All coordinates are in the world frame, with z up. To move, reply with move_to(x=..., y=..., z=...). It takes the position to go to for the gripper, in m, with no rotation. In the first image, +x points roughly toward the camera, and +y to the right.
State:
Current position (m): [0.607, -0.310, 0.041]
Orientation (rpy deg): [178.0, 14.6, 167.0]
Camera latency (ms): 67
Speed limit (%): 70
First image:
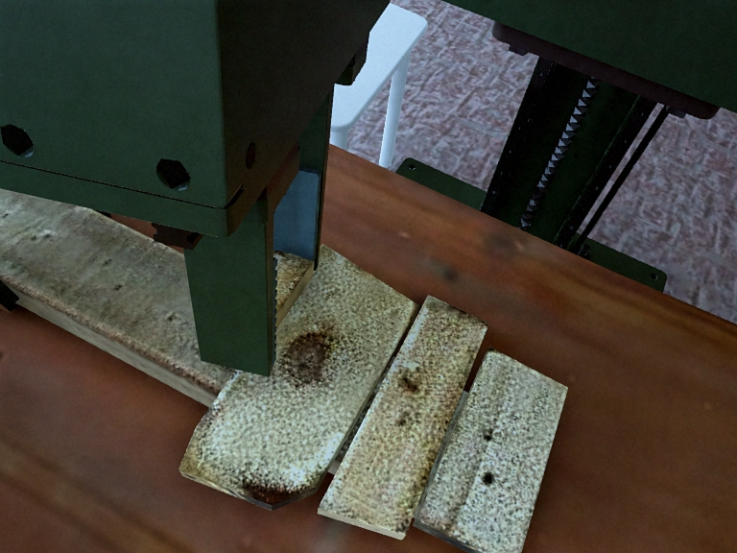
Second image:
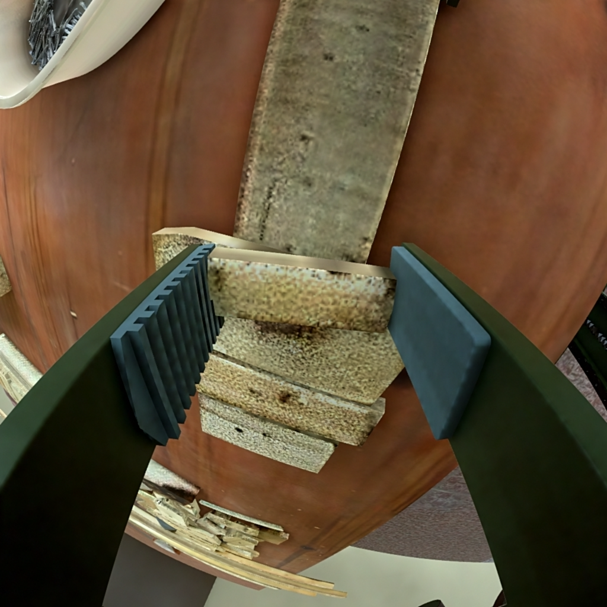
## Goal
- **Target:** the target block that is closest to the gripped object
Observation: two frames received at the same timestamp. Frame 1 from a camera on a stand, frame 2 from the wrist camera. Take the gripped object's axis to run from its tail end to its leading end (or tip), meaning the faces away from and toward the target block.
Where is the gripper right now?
[0.607, -0.310, 0.041]

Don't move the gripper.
move_to(x=0.607, y=-0.310, z=0.041)

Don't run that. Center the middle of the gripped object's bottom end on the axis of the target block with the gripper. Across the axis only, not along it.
move_to(x=0.625, y=-0.293, z=0.041)
